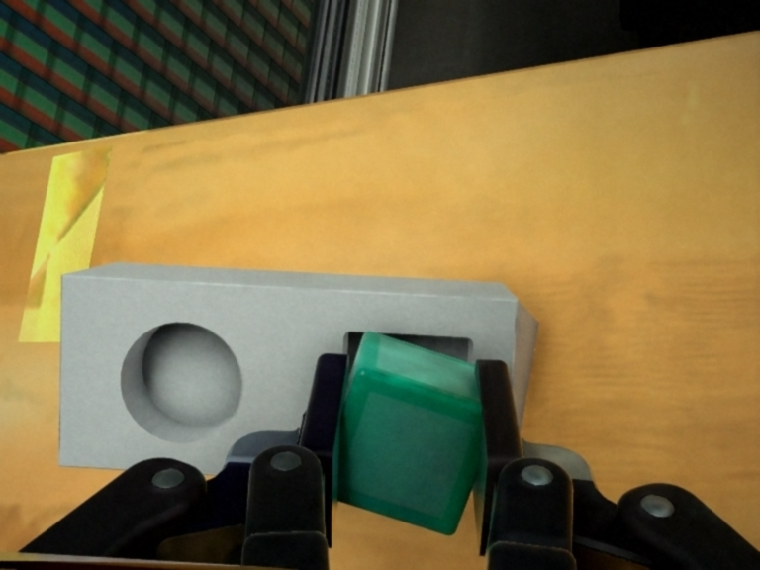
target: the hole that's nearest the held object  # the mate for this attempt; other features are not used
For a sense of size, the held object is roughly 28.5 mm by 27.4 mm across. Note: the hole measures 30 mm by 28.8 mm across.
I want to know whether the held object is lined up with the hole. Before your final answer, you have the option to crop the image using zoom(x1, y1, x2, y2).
zoom(290, 290, 530, 530)
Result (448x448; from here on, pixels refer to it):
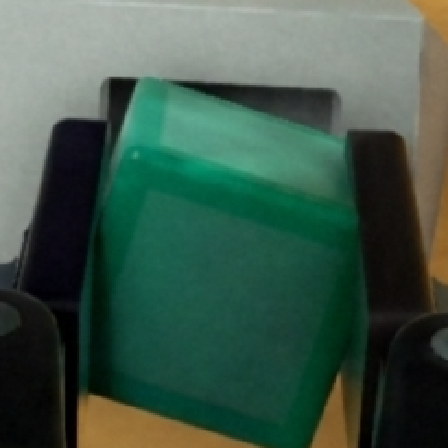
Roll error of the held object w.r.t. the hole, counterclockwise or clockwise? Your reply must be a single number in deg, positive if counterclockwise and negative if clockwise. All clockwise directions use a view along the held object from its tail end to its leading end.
-15
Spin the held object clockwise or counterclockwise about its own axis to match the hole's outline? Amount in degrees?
15° counterclockwise
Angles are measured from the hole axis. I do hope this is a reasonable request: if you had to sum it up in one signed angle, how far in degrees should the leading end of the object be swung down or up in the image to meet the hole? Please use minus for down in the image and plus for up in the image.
-6°
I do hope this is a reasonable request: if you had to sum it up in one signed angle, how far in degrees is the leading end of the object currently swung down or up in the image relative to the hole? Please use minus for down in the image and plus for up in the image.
+6°
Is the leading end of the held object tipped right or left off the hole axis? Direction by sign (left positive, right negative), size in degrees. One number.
0
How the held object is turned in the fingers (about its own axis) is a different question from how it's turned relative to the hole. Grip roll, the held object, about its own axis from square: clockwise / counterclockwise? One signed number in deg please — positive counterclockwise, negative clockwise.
-15
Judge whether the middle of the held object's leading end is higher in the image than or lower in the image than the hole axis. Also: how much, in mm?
0.1 mm higher
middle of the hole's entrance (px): (215, 197)
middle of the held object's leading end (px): (218, 212)
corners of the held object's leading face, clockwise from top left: (140, 70), (370, 145), (294, 350), (70, 278)
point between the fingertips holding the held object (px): (221, 192)
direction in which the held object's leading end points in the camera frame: [0.03, -0.21, 0.98]
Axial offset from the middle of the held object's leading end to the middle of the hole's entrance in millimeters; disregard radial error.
Unclear from nearly end-on: probably 3 to 25 mm. A look from the side would help.
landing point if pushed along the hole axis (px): (219, 197)
